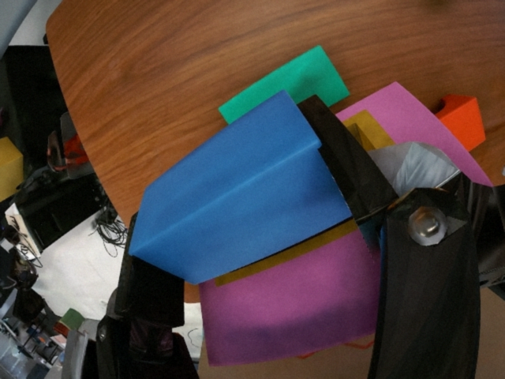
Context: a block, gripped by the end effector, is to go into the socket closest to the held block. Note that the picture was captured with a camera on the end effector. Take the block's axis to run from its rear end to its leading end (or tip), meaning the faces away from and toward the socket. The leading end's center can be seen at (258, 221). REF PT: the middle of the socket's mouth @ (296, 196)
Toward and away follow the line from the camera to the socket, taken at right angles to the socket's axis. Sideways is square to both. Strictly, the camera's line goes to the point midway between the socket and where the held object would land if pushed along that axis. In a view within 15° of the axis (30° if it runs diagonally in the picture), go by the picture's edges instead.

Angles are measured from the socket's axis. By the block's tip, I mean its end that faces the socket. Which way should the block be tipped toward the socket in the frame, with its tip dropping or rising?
rising

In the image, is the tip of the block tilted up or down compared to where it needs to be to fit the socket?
down

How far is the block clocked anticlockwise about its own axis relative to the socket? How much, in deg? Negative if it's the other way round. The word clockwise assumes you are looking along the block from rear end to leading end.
+1

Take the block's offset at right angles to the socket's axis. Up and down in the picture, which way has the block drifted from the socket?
Down

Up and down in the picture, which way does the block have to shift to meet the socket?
Up

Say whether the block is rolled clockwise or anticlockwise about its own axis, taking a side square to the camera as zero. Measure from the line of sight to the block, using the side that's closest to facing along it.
clockwise

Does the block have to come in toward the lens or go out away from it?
in

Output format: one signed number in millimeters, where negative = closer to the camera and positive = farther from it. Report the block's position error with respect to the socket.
2.8

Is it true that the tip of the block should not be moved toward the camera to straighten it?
Yes

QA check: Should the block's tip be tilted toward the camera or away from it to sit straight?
The tip should be tilted 7° away from the camera.
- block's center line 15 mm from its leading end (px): (230, 198)
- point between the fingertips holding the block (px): (225, 171)
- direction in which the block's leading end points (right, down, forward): [0.56, 0.55, 0.62]
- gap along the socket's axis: 3.8 mm
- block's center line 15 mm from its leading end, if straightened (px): (231, 203)
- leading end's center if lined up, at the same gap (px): (291, 191)
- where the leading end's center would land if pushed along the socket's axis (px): (263, 225)
